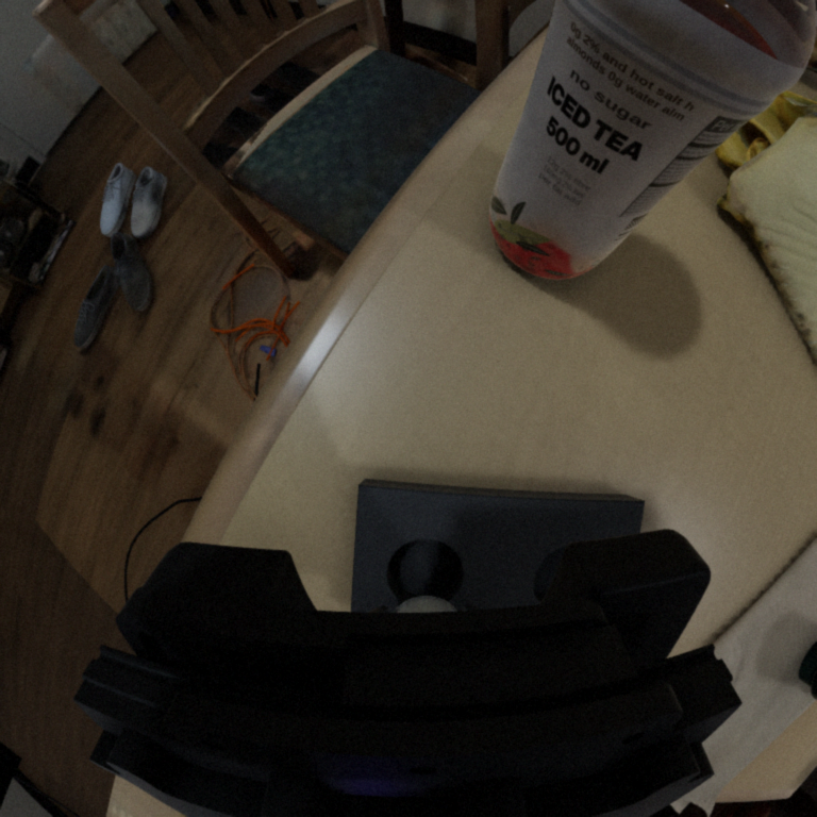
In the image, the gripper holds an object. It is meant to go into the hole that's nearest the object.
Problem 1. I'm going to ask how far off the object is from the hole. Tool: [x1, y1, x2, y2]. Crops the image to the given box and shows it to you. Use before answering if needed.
[320, 510, 550, 740]
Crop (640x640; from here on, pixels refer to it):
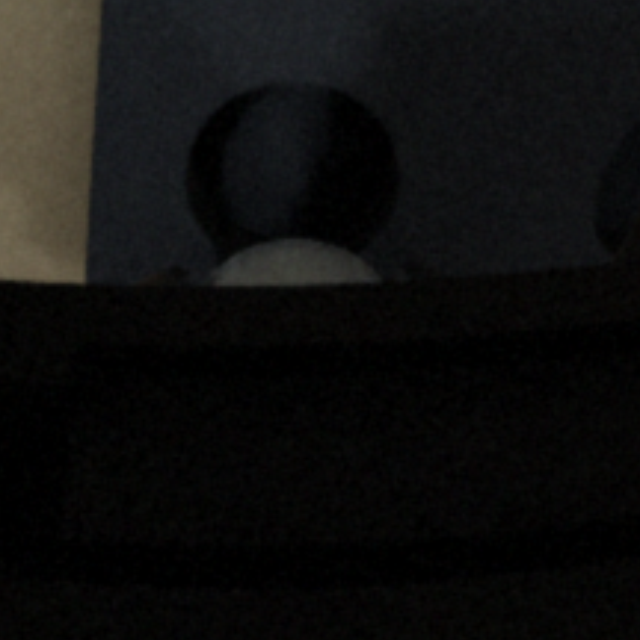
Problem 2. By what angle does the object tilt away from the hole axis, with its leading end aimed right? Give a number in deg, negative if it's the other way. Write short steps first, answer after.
Leading end at (293, 334)
10 mm back along its center line: (293, 355)
If it were straight, that would be at (293, 366)
The difference has a component of 0.1 px right
At about 6.99 px/mm, that's 0.1 / 6.99 = 0.0 mm
Its back end leans asin(0.0 / 10) = 0° that way
Answer: 0
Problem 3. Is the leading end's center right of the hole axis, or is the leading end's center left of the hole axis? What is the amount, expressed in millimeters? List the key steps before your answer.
Leading end at (293, 334), hole at (292, 181)
Gap along the axis ≈ 10.8 mm
Pushed straight in, it lands at (293, 303)
Its miss has a component of 0.1 px right
Scale that way ≈ 6.35 px/mm
Offset = 0.1 / 6.35 = 0.0 mm
Answer: 0.0 mm
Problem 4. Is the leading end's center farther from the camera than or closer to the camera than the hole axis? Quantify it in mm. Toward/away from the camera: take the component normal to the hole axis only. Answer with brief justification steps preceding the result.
Leading end at (293, 334), hole at (292, 181)
Gap along the axis ≈ 10.8 mm
Pushed straight in, it lands at (293, 303)
Its miss has a component of 122.4 px farther from the camera
Scale that way ≈ 5.54 px/mm
Offset = 122.4 / 5.54 = 22.1 mm
Answer: 22.1 mm farther
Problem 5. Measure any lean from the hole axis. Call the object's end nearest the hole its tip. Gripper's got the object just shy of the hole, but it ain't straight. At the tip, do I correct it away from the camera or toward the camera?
Toward
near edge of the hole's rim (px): (291, 81)
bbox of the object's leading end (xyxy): [189, 238, 397, 425]
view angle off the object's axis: 19°
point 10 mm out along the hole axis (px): (292, 205)
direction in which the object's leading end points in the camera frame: [0.04, 0.23, 0.97]
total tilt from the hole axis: 11°
